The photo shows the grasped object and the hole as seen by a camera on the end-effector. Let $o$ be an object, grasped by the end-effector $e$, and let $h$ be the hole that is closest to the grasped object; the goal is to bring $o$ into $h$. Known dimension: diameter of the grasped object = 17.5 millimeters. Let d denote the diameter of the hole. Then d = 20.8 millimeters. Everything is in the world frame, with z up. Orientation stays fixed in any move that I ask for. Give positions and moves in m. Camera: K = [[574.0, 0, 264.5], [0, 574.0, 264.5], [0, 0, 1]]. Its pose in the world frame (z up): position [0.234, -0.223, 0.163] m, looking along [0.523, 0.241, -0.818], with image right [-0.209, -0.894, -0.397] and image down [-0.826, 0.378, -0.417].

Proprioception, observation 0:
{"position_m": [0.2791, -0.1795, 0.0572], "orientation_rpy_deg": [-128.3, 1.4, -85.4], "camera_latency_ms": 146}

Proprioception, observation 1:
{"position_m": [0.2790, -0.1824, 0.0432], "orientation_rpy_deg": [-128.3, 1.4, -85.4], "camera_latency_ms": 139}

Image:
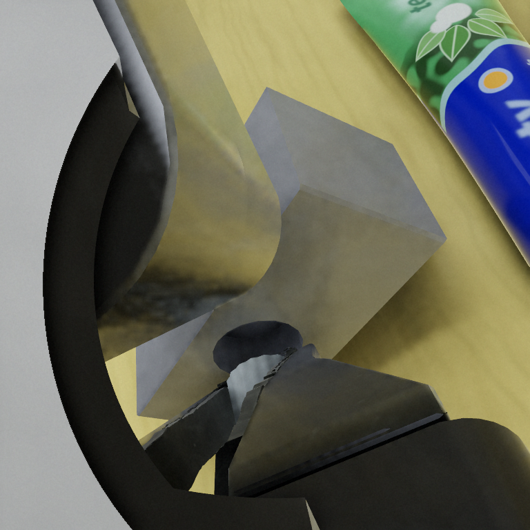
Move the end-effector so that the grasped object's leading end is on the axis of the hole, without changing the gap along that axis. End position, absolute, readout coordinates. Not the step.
[0.2800, -0.1838, 0.0475]

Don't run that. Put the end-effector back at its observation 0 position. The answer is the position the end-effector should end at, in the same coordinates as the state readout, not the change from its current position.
[0.2791, -0.1795, 0.0572]
